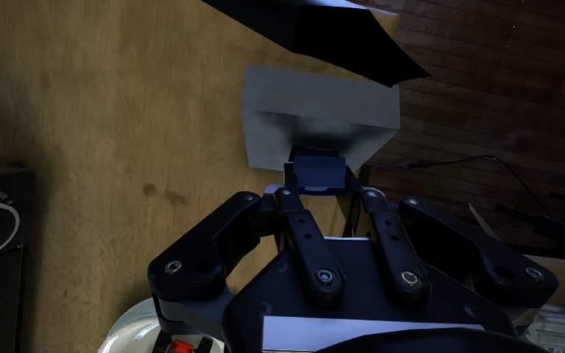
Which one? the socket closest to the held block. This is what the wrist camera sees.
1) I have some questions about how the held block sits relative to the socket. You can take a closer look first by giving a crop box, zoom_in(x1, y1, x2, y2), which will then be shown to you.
zoom_in(280, 100, 400, 220)
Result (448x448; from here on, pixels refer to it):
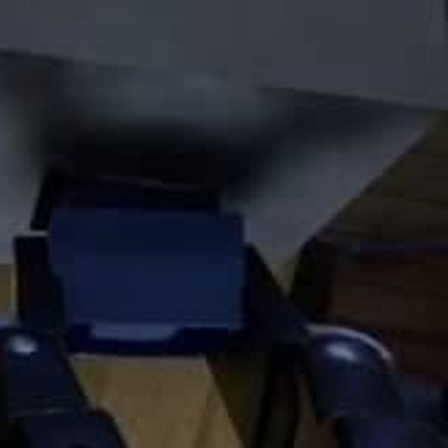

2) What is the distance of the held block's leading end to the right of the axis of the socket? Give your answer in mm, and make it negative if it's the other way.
3

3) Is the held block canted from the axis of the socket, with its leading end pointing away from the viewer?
no

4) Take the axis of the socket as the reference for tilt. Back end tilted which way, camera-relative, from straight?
Away from the camera.

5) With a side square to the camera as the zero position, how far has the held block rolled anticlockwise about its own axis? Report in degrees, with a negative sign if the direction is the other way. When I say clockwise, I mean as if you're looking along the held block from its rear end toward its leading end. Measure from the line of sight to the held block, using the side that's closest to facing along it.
-8.5

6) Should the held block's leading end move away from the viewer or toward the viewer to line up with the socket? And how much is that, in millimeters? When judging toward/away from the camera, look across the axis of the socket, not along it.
15 mm away

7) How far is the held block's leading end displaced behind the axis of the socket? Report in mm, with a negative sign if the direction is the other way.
-15

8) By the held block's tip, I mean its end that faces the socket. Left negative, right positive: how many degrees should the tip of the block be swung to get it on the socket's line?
4.4°

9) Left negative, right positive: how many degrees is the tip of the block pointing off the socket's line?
-4.4°

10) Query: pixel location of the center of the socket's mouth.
(118, 210)

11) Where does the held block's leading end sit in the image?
(133, 212)

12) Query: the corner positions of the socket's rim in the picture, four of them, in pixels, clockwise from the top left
(45, 165), (223, 188), (179, 249), (28, 229)

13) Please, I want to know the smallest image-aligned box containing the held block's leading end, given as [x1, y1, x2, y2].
[55, 185, 224, 236]

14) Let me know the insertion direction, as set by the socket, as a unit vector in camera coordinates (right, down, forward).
[0.11, -0.95, 0.31]

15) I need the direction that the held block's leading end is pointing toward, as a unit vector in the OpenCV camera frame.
[0.03, -0.97, 0.25]

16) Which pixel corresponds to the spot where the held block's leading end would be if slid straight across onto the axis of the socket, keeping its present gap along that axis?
(115, 241)

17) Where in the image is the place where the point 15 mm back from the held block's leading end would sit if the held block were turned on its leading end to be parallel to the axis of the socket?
(127, 291)

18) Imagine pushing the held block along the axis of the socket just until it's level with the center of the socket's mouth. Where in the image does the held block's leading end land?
(135, 179)
